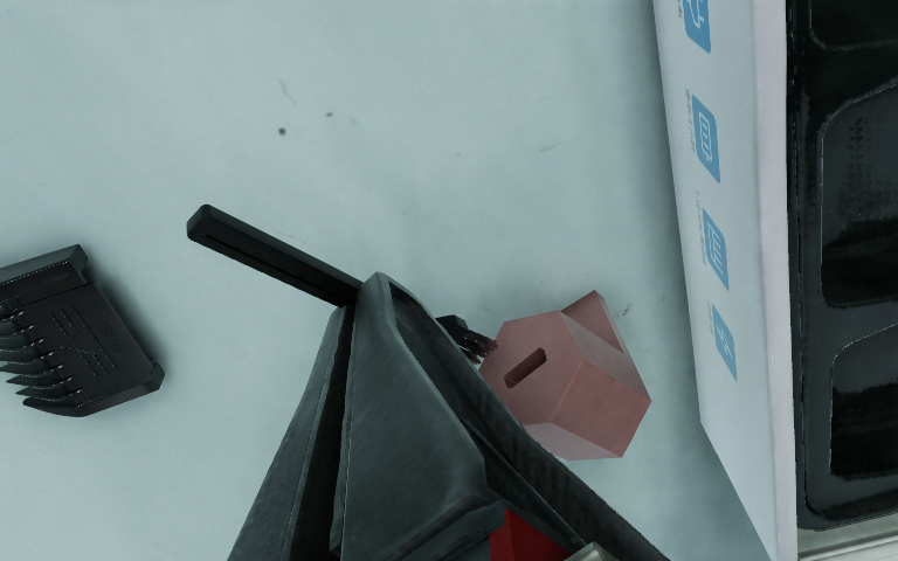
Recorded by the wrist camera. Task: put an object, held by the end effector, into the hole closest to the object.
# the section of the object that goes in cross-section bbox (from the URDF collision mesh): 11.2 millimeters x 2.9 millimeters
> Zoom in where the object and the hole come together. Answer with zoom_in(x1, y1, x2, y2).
zoom_in(430, 290, 580, 440)
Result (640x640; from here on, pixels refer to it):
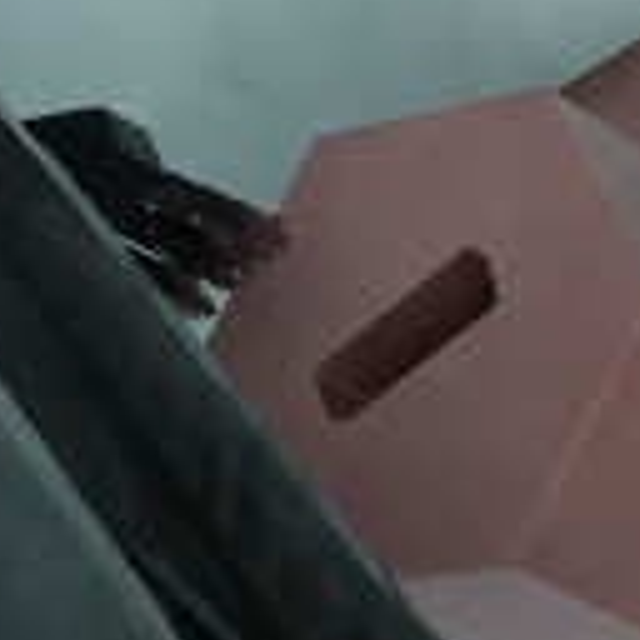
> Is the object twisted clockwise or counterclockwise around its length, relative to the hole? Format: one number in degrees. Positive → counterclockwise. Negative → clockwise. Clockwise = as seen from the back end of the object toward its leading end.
-1.5
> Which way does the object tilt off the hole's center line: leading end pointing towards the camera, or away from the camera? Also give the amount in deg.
Away, 2.0°
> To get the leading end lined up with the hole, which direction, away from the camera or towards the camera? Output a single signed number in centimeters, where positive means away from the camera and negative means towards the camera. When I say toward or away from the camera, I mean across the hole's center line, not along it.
-0.86
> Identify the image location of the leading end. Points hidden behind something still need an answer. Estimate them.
[224, 289]
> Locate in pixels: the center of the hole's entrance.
[406, 335]
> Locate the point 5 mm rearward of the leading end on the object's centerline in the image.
[168, 263]
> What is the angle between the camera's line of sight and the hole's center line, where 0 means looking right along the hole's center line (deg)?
41.6°
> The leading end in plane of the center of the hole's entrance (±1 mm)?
No
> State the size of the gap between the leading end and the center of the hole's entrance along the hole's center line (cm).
0.57 cm
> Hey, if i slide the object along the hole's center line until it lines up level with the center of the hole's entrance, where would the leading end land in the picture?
[285, 322]
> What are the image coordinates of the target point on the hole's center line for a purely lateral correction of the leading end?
[345, 301]
